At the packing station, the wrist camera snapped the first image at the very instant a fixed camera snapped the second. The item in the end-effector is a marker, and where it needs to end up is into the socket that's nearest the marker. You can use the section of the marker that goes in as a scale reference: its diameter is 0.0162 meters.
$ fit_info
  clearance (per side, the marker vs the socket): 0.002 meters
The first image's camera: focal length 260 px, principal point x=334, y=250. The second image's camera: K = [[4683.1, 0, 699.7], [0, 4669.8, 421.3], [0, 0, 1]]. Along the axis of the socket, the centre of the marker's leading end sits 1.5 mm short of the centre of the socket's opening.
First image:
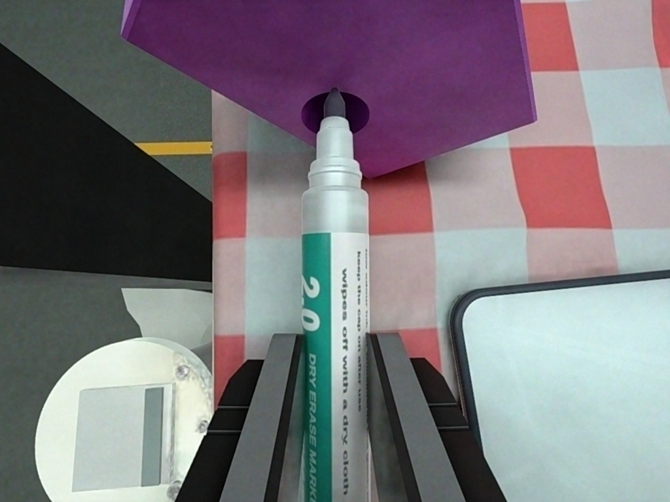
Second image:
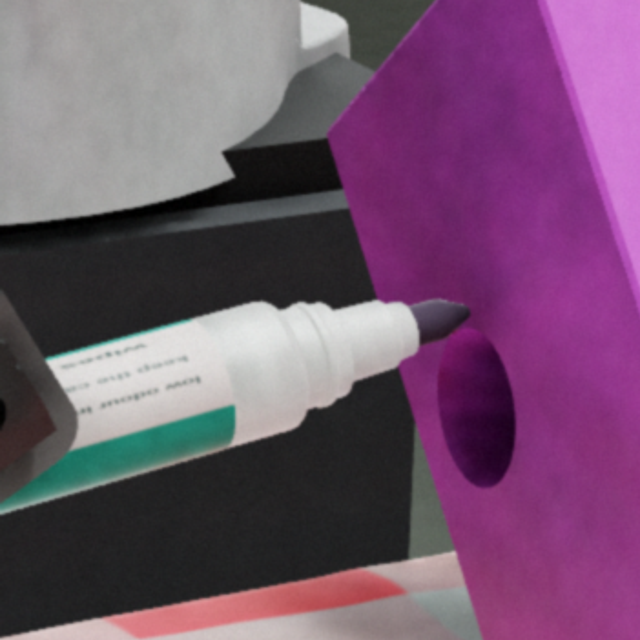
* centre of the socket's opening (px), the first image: x=335, y=117
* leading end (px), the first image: x=334, y=88
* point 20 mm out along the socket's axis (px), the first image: x=336, y=181
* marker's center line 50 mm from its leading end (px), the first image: x=335, y=291
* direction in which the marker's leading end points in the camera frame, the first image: [0.00, -1.00, 0.01]
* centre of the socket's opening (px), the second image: x=476, y=408
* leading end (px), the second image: x=468, y=310
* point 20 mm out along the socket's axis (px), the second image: x=333, y=428
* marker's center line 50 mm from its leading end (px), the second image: x=100, y=414
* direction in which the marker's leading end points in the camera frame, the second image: [0.86, -0.26, 0.45]
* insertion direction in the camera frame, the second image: [0.85, -0.13, 0.51]
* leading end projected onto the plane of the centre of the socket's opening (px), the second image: x=479, y=309
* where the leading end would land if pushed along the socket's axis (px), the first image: x=334, y=82

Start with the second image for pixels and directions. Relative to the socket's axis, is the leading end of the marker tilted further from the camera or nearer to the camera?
nearer

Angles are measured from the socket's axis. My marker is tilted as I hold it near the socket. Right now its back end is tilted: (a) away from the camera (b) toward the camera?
a

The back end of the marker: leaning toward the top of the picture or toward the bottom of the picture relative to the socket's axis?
down

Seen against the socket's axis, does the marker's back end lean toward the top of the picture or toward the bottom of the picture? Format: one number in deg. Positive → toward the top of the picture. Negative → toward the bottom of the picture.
-8

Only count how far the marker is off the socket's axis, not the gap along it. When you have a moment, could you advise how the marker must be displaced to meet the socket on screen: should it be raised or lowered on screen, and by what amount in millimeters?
Lowered, 12.2 mm

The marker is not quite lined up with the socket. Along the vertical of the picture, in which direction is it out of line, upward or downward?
Upward

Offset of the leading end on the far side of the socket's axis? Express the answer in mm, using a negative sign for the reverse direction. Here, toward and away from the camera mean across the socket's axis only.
-4.4

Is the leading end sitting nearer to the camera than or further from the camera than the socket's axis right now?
nearer

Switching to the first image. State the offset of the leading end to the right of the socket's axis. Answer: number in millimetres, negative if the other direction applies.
-0.1
